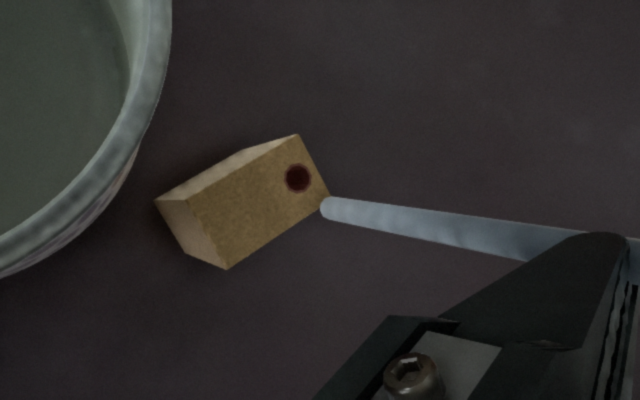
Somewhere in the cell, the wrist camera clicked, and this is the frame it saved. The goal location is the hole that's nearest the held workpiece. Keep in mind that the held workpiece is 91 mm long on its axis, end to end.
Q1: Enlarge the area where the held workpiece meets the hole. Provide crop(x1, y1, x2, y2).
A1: crop(260, 160, 390, 290)
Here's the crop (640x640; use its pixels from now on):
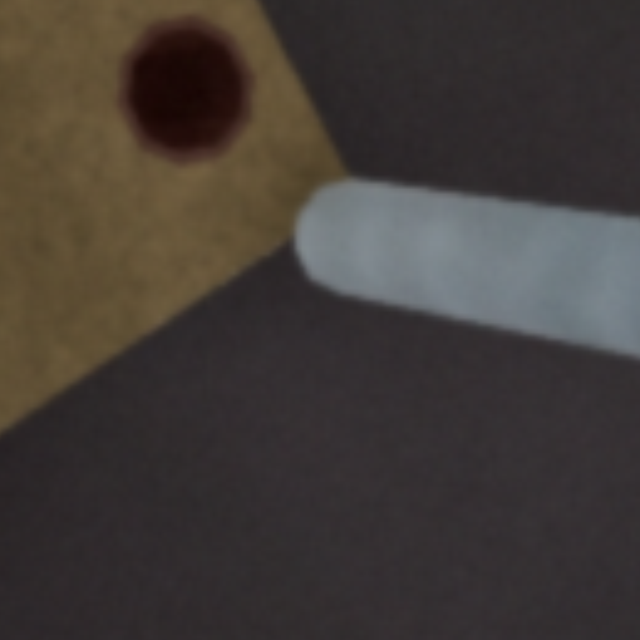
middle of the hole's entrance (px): (186, 90)
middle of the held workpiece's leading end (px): (337, 234)
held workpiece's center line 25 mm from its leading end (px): (609, 282)
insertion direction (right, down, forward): [-0.45, 0.00, 0.89]
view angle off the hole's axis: 24°
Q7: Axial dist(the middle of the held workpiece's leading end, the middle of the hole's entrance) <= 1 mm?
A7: yes
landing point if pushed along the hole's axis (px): (330, 234)
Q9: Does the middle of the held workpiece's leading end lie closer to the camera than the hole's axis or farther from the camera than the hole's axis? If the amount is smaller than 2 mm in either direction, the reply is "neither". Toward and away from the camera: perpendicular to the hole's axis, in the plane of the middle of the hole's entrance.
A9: farther
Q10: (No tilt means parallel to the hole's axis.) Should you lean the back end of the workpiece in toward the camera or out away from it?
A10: toward
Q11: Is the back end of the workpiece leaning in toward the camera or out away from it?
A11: away
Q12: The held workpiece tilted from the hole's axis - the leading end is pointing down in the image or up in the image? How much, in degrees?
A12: up, 5°
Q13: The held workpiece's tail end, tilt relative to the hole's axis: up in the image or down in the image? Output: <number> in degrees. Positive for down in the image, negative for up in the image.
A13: 5
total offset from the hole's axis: 11.9 mm
